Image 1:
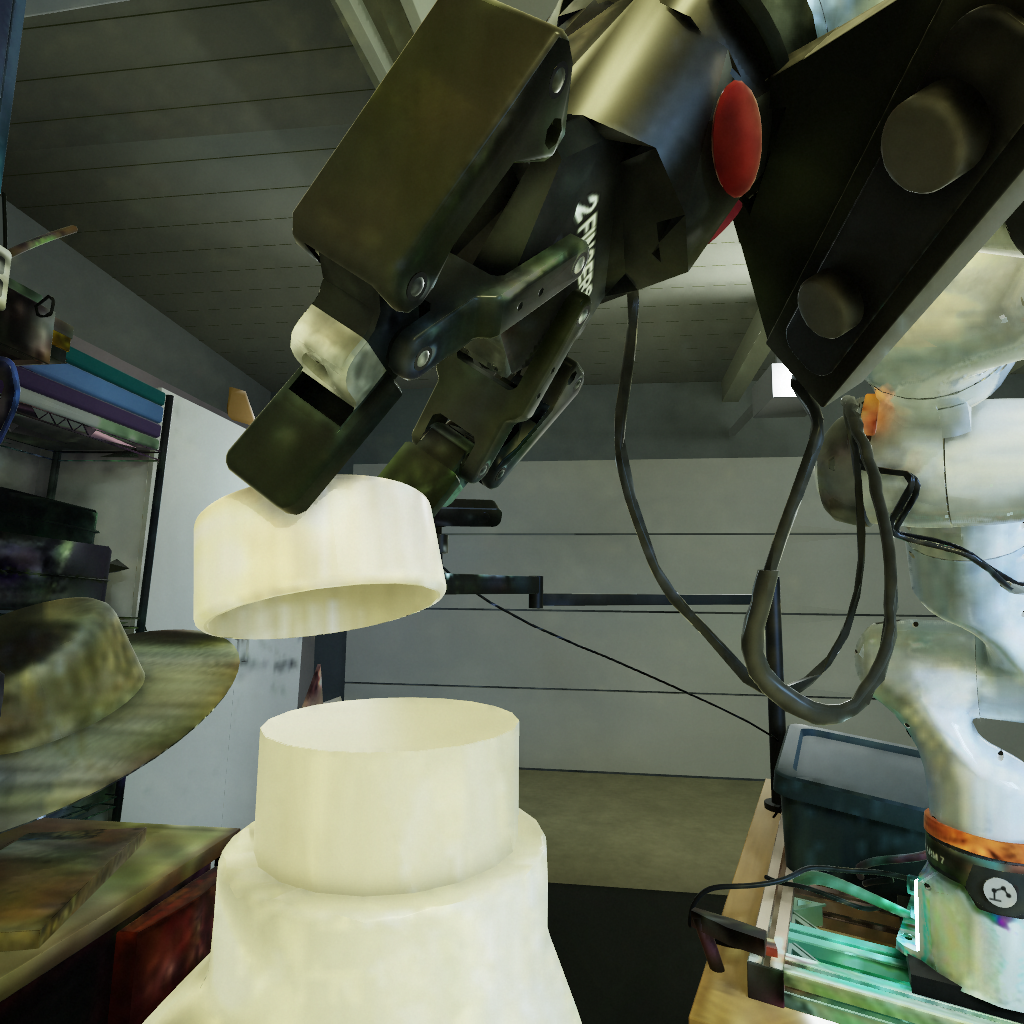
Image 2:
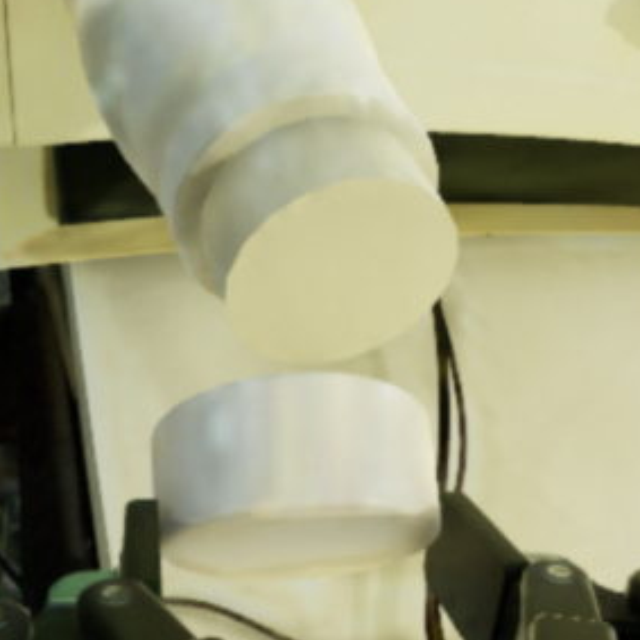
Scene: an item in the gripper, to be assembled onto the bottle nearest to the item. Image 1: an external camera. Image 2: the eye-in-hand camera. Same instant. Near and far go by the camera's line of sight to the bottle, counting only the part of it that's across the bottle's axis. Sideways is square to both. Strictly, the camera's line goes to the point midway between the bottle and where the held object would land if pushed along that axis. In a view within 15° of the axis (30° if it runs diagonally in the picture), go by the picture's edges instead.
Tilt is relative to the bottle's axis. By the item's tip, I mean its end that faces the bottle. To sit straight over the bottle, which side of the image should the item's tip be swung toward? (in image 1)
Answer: Left
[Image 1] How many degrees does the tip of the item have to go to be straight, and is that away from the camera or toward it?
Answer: 13.7°, away from the camera
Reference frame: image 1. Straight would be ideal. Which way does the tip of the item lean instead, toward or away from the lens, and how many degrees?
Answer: Toward the lens, 13.7°
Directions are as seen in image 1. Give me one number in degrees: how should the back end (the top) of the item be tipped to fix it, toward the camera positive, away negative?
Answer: +13.7°
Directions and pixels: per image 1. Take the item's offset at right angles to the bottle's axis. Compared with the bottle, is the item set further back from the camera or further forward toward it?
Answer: Further back
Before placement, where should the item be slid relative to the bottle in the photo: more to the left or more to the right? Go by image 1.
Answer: It should be slid more to the right.
